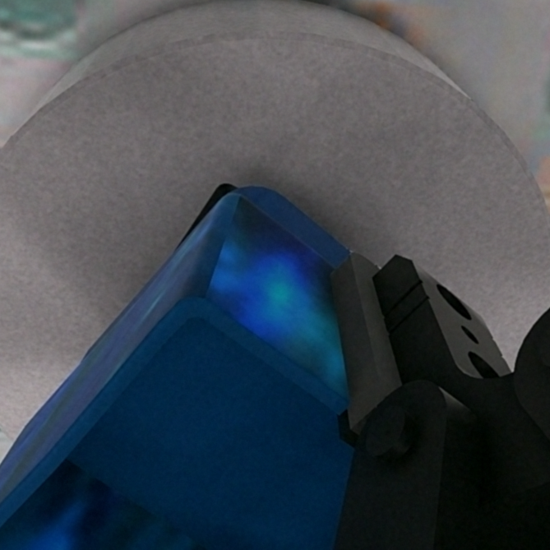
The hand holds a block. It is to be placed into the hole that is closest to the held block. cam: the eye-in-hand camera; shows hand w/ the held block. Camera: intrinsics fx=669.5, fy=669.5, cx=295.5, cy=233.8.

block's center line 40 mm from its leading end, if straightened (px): (283, 544)
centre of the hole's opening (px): (265, 336)
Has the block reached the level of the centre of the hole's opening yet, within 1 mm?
no
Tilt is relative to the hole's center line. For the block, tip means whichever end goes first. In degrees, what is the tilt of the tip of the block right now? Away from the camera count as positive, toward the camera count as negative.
+7°
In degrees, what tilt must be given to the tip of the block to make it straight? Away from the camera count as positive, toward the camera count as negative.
-7°
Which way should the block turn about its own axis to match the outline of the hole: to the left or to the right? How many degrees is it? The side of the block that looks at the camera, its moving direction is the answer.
left, 7°
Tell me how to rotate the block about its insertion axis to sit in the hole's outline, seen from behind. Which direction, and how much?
Counterclockwise, 7 degrees
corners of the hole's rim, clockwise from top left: (224, 177), (440, 301), (298, 459), (92, 371)
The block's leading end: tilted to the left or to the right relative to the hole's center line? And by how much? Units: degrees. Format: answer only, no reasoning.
right, 6°
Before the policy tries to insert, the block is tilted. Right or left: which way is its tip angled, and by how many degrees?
Right, 6 degrees
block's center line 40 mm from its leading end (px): (249, 521)
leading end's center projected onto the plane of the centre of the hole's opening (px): (262, 290)
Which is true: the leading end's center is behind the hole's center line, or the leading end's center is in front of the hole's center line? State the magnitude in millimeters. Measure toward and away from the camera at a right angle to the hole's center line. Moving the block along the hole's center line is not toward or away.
in front, 13.3 mm
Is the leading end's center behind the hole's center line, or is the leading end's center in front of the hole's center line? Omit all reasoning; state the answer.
in front
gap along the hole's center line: 27.5 mm
